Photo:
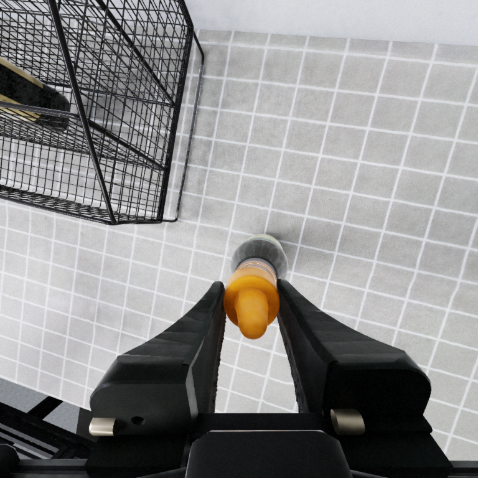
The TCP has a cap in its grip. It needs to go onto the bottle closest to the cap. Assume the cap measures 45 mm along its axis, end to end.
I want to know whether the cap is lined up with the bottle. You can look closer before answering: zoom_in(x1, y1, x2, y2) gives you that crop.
zoom_in(200, 250, 310, 360)
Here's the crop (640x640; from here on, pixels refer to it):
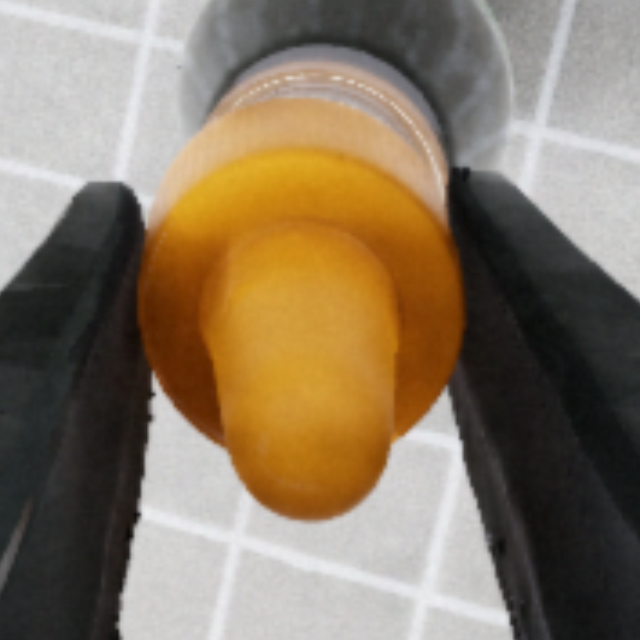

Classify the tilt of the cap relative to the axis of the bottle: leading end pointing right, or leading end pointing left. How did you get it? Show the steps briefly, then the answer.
Leading end at (297, 244)
30 mm back along its center line: (304, 372)
If it were straight, that would be at (261, 373)
The difference has a component of 41.9 px right
At about 12.78 px/mm, that's 41.9 / 12.78 = 3.3 mm
Its rear end leans asin(3.3 / 30) = 6° that way, so its leading end points left
=> left

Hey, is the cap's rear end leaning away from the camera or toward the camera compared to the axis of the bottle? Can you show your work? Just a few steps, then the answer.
If it were straight, the cap would be seen about 20° from end-on
It's seen about 19° from end-on
Its rear end leans 20 - 19 = 1° toward the camera, so its leading end points away from the camera
=> toward

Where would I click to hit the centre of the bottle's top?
(315, 197)

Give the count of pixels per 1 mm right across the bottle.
8.4

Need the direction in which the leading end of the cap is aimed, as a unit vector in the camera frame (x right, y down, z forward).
[0.04, -0.07, 1.00]

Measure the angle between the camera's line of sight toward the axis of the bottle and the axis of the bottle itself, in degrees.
18

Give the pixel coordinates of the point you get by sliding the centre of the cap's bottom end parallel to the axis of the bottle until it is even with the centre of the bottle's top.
(311, 194)
